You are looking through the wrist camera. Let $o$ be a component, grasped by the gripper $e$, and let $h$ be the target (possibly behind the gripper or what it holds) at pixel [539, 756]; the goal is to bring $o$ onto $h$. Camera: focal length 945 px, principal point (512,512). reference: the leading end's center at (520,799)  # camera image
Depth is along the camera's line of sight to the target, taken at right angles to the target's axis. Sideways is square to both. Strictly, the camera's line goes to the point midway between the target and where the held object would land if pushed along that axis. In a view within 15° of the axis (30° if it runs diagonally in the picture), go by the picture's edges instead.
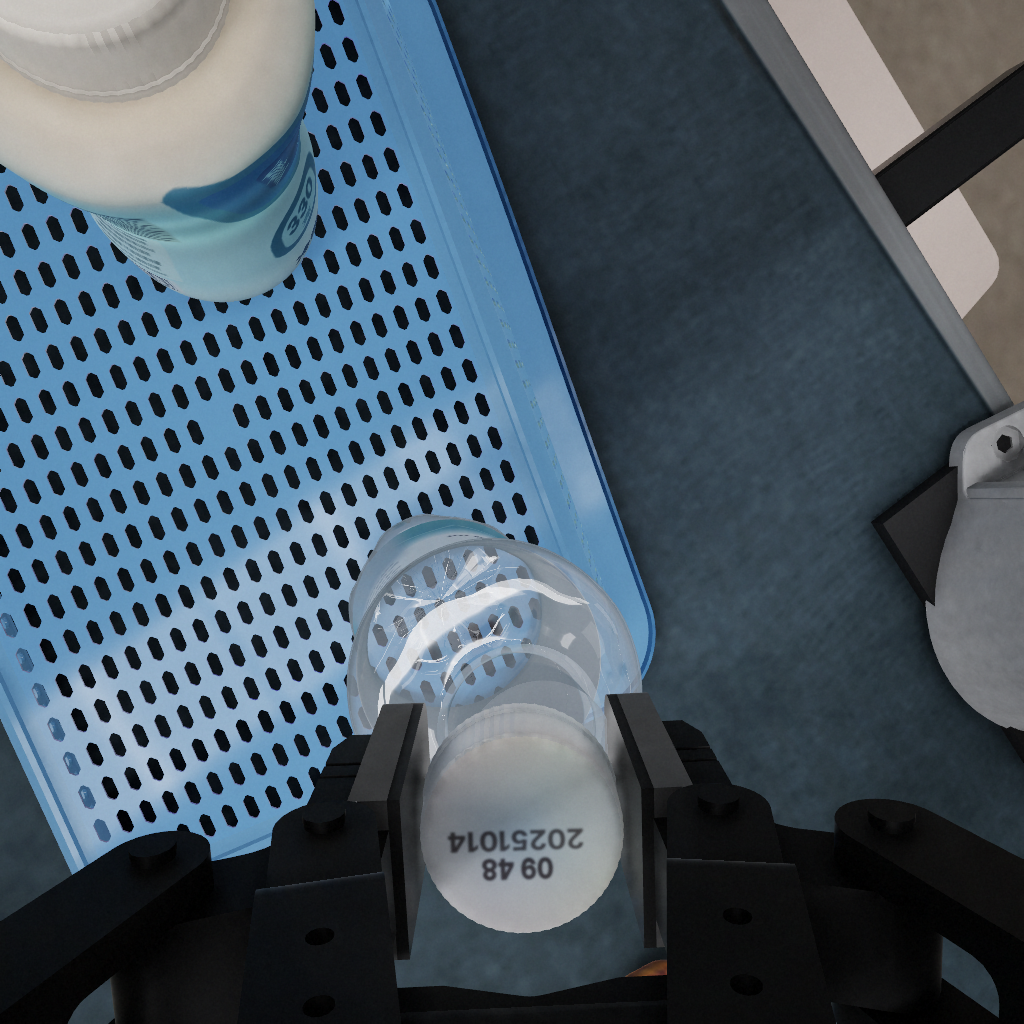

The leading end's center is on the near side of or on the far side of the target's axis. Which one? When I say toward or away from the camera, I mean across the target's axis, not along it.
far side
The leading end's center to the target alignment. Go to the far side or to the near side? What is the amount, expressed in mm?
near side, 2.7 mm
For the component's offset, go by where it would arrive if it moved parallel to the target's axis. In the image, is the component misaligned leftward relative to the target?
Yes
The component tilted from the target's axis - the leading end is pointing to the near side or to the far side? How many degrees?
far side, 6 degrees
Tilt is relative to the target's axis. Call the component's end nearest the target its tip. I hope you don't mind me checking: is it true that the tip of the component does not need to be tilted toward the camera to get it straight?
No
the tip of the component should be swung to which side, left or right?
left
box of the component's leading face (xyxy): [422, 702, 618, 895]
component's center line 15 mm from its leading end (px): (522,835)
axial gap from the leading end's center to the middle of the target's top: 4.0 mm
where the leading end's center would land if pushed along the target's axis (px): (516,790)
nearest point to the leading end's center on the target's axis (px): (545,764)
